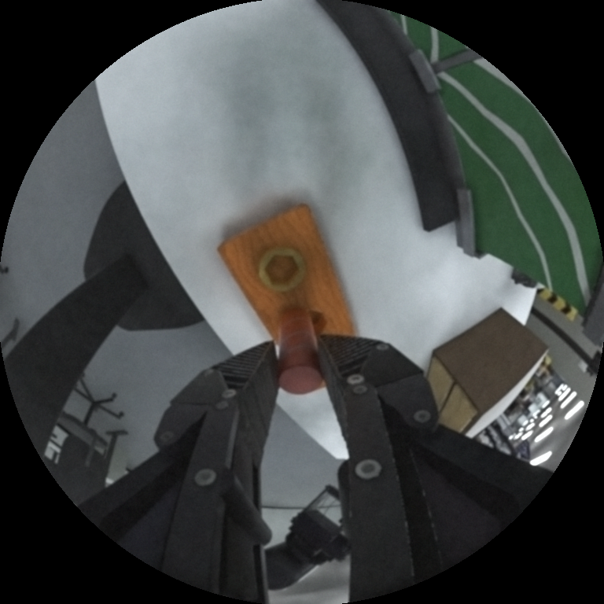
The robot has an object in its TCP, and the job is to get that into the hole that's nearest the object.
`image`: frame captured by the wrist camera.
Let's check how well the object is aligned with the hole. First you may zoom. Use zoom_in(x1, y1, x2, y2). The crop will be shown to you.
zoom_in(220, 250, 370, 400)
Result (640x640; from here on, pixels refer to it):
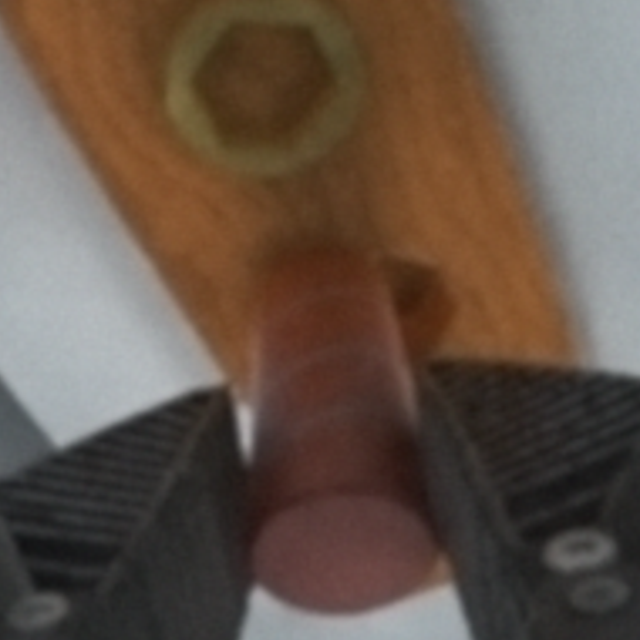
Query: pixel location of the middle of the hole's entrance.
(384, 316)
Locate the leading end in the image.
(322, 300)
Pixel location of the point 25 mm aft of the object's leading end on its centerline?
(328, 379)
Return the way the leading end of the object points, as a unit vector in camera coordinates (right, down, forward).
[-0.07, -0.42, 0.90]
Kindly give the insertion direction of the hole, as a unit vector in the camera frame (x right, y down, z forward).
[-0.17, -0.49, 0.85]
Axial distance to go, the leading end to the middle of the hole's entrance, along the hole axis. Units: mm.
2.0 mm
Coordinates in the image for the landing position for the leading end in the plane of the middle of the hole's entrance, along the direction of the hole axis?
(320, 294)
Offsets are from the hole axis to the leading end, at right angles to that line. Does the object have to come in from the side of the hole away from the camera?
No
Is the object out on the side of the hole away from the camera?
No
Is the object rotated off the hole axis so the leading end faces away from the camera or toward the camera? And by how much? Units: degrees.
6 degrees away
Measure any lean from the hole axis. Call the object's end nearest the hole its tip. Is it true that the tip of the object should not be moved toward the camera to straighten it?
No
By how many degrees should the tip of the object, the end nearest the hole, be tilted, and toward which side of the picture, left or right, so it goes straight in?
4° to the left
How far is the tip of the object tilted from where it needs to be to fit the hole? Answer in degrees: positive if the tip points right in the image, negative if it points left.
+4°
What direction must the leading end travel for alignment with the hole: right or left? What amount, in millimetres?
10.2 mm right
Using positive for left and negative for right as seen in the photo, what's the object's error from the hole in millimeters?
+10.2 mm
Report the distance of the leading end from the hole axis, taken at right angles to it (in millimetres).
13.6
